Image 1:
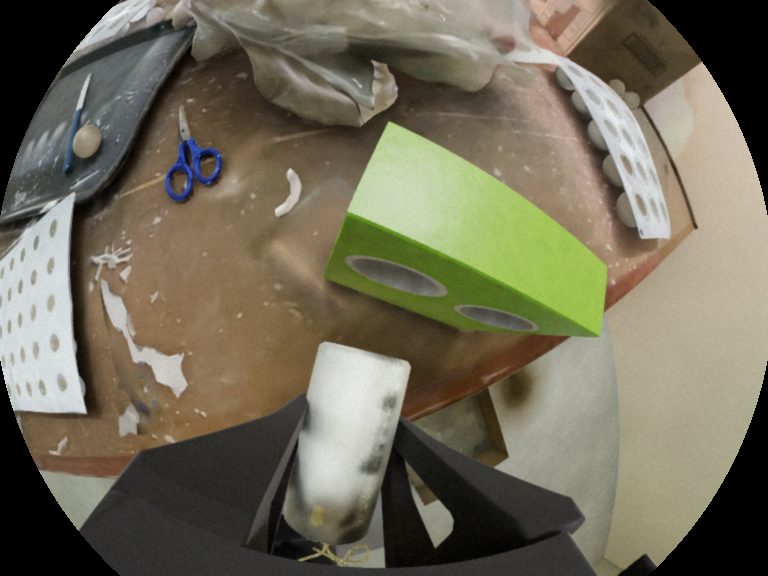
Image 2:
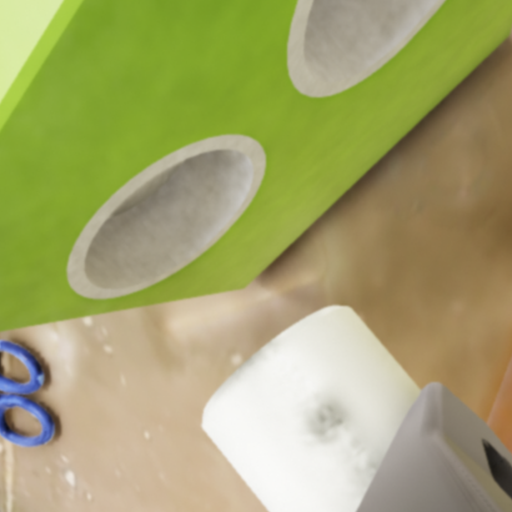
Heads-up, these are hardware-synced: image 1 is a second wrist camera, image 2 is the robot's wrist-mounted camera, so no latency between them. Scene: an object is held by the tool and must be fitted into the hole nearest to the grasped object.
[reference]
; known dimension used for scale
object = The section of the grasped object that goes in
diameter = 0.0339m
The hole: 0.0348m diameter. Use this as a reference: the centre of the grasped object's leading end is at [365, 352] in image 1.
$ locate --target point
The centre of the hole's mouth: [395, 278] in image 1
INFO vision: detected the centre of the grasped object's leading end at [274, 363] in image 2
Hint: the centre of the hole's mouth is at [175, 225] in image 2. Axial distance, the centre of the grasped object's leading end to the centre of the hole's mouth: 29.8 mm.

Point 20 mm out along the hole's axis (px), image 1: [378, 328]
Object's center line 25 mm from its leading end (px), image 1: [350, 417]
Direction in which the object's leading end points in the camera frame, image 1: [0.22, -0.93, 0.28]
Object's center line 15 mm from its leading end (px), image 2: [327, 427]
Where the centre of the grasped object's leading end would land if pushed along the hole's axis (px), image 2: [168, 232]
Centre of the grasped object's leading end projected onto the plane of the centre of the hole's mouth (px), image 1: [391, 276]
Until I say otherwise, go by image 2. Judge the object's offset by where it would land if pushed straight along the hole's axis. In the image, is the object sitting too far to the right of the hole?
No
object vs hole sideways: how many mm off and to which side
2 mm, left
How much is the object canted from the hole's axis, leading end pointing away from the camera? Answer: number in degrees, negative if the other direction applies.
8
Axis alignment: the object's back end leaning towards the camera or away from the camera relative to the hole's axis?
Towards
